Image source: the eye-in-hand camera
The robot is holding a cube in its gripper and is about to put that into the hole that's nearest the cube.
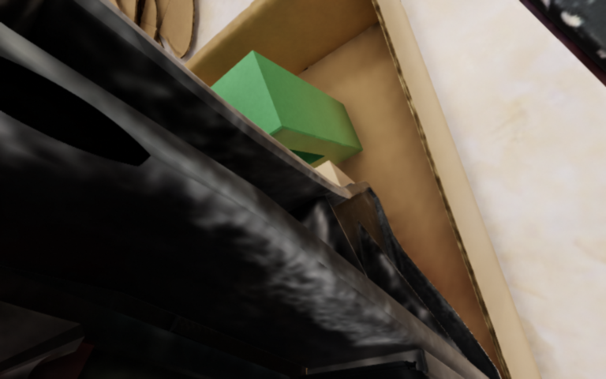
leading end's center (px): (315, 188)
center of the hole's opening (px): (278, 169)
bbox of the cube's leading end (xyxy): [270, 158, 356, 211]
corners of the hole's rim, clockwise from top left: (225, 184), (285, 148), (325, 155), (273, 184)
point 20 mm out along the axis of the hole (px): (292, 208)
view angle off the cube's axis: 61.7°
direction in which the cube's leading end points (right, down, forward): [-0.28, -0.83, 0.49]
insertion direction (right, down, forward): [-0.35, -0.92, 0.19]
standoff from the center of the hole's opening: 16.0 mm
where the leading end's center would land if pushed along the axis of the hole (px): (303, 157)

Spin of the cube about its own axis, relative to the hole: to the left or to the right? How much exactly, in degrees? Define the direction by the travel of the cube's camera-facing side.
7.0° right

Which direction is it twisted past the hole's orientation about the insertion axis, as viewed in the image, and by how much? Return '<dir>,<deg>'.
clockwise,7.0

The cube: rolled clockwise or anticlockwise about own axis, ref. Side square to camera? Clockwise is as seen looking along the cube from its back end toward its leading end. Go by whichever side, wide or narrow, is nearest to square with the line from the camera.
anticlockwise

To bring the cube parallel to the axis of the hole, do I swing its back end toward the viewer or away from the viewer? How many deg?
18.3° away

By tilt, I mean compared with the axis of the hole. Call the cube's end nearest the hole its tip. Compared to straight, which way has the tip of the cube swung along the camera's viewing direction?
Away from the camera
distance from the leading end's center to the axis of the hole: 13.9 mm
